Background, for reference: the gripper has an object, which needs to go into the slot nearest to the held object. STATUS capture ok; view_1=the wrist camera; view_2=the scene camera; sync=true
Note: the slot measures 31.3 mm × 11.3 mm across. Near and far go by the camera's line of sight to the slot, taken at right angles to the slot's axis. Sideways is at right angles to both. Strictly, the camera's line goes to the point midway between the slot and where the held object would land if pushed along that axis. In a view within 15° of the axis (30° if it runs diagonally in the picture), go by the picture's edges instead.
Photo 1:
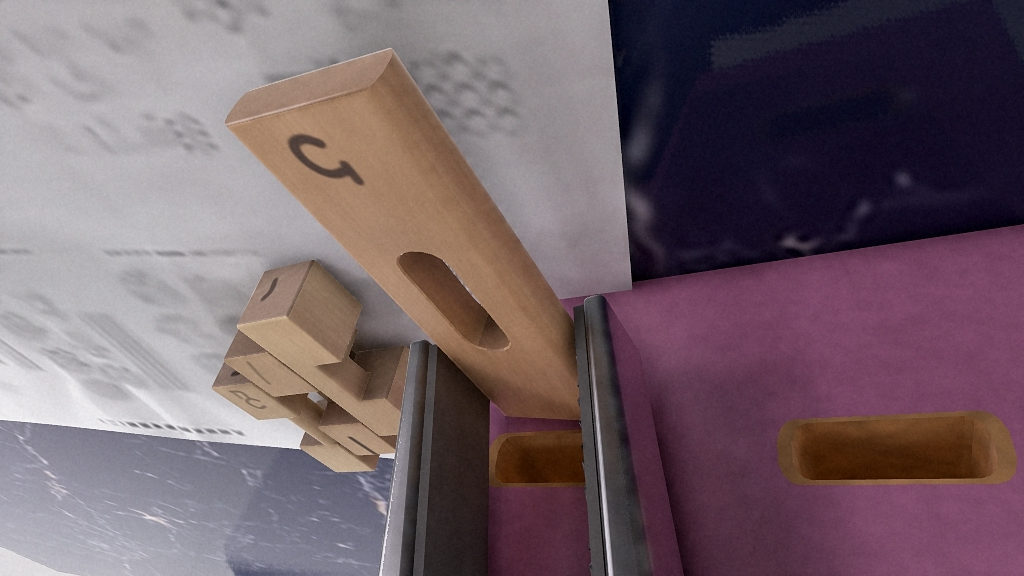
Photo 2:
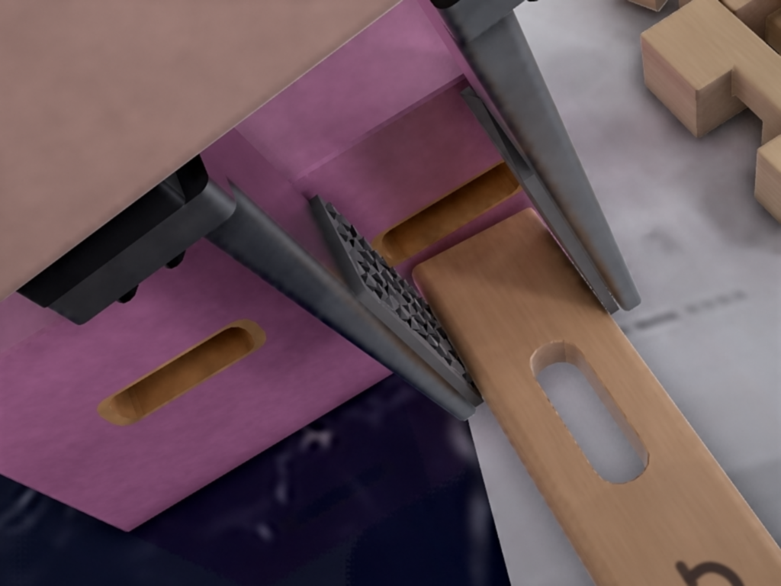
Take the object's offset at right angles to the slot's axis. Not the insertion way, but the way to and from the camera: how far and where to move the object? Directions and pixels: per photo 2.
12.7 mm closer to the camera

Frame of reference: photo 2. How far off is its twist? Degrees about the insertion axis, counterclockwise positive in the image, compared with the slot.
-6

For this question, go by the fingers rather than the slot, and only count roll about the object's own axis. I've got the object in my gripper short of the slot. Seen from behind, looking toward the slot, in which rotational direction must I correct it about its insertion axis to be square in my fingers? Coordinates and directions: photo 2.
Counter-clockwise
